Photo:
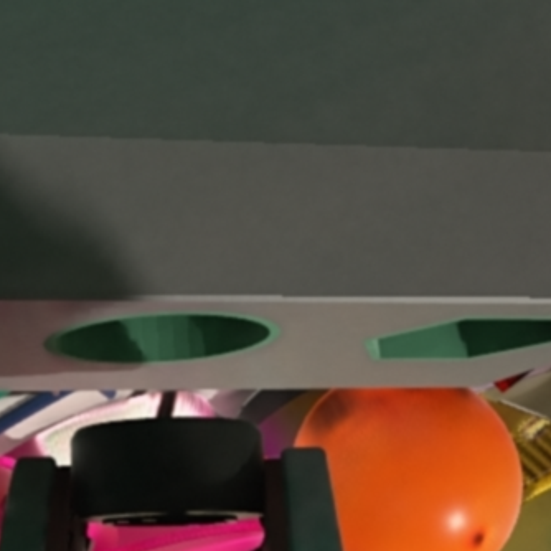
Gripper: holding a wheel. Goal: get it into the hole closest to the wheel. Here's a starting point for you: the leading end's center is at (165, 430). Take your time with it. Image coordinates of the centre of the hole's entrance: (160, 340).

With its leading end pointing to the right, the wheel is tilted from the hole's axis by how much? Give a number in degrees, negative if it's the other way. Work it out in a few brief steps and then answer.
Leading end at (165, 430)
10 mm back along its center line: (169, 510)
If it were straight, that would be at (170, 510)
The difference has a component of 1.3 px to the left
At about 8.04 px/mm, that's 1.3 / 8.04 = 0.2 mm
Its rear end leans asin(0.2 / 10) = 1° that way, so its leading end points to the right
So: 1

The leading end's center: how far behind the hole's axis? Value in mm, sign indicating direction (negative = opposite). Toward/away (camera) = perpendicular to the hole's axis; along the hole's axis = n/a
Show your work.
Leading end at (165, 430), hole at (160, 340)
Gap along the axis ≈ 12.4 mm
Pushed straight in, it lands at (159, 335)
Its miss has a component of 5.5 px toward the viewer
Scale that way ≈ 1.63 px/mm
Offset = 5.5 / 1.63 = 3.4 mm
So: -3.4

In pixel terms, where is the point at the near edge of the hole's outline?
(159, 315)

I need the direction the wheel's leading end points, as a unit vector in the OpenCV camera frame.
[-0.02, -0.96, 0.27]

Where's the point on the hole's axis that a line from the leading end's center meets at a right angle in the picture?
(166, 433)
